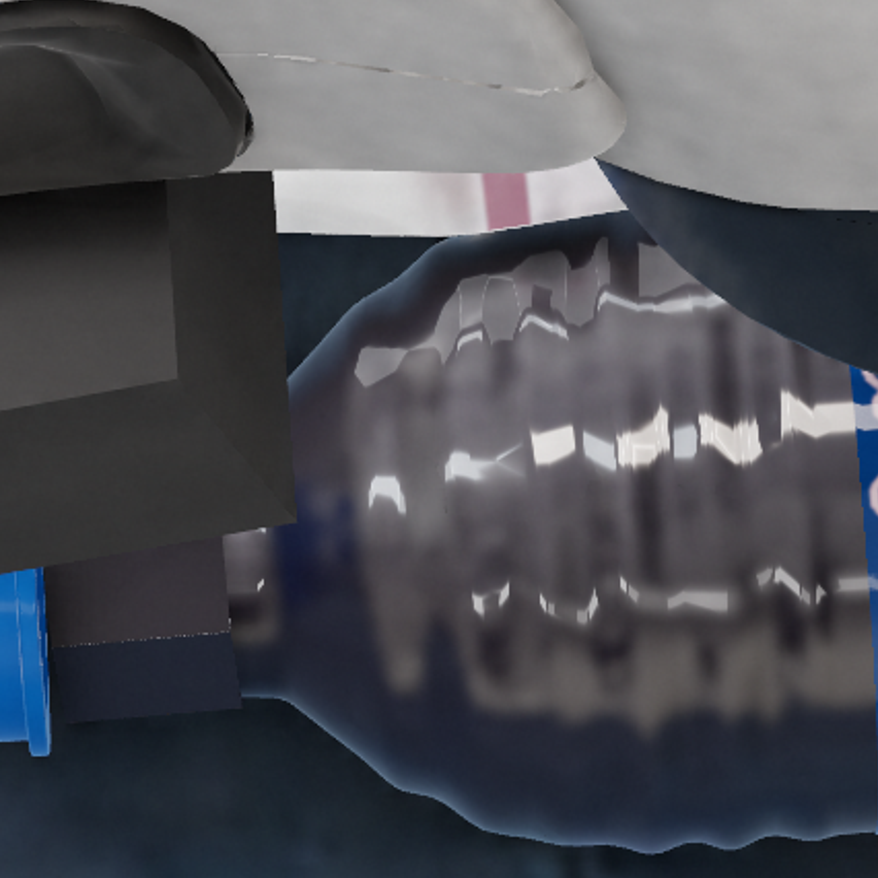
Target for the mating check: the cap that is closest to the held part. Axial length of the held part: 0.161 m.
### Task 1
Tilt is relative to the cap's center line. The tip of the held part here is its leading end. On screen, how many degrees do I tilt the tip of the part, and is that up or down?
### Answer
2°, up
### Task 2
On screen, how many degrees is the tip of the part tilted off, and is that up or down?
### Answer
2°, down
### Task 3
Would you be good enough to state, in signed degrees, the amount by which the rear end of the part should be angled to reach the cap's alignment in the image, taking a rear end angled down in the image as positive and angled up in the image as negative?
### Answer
+2°
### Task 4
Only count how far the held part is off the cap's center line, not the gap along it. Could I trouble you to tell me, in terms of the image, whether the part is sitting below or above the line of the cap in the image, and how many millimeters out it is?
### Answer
Below, 1 mm
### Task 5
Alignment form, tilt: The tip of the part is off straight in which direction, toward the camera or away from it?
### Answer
The tip is off straight by 3° away from the camera.
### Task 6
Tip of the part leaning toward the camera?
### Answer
No
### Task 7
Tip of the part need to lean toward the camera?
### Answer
Yes
